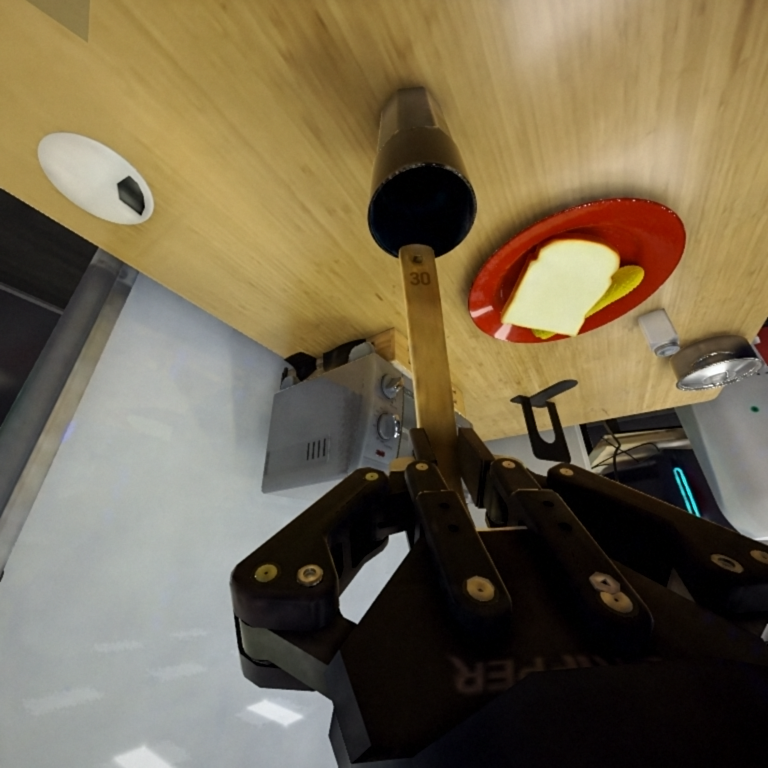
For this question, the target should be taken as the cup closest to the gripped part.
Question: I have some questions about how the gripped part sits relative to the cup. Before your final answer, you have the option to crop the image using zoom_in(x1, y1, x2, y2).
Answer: zoom_in(280, 170, 510, 400)
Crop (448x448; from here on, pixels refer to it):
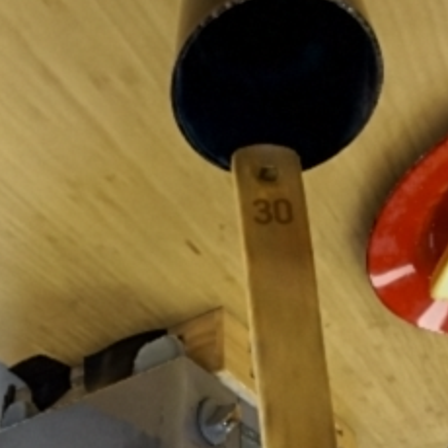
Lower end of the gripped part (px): (262, 152)
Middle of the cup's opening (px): (275, 96)
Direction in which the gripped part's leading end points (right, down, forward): [-0.04, -0.89, 0.46]
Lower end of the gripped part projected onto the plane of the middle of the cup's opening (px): (259, 121)
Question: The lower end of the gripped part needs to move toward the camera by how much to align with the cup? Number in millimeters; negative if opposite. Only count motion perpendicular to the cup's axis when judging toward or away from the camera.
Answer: 9.6
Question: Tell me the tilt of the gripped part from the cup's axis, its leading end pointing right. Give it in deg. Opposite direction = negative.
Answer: -1
